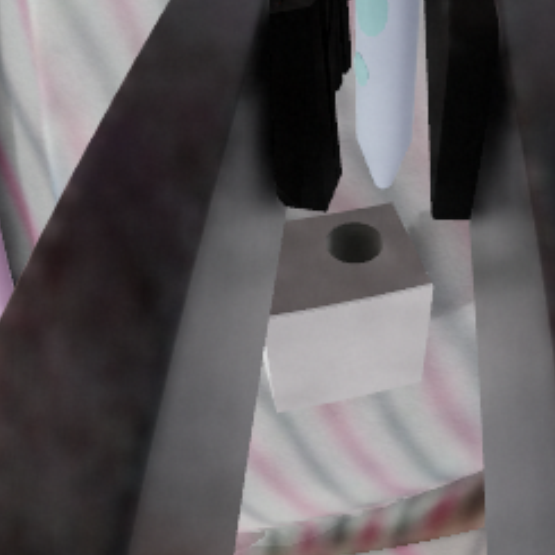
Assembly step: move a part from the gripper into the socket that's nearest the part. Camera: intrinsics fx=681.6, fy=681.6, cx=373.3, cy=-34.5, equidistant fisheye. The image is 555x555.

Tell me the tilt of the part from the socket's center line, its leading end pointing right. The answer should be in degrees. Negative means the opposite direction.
1

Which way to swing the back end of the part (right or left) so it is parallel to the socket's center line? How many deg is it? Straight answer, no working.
1° right

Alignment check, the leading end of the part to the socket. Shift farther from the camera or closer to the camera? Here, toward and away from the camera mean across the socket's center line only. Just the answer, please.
Farther

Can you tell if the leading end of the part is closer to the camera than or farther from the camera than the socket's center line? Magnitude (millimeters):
6.1 mm closer

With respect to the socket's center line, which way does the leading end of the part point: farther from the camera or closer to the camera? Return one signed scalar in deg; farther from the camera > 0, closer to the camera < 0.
9

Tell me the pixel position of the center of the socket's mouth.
(354, 242)

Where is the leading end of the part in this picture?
(383, 182)

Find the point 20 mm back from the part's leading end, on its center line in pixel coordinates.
(385, 99)

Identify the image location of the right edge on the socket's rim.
(383, 242)

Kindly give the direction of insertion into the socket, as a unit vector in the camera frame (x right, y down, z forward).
[-0.02, 0.92, 0.39]

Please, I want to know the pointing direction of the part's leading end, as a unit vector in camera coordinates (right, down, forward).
[-0.01, 0.85, 0.53]

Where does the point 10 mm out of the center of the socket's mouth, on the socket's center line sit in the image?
(354, 206)

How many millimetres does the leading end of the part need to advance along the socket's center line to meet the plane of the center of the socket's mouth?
21.9 mm

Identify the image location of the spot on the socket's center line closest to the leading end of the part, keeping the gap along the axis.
(355, 159)

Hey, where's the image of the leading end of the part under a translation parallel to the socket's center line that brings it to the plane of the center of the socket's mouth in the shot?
(380, 265)
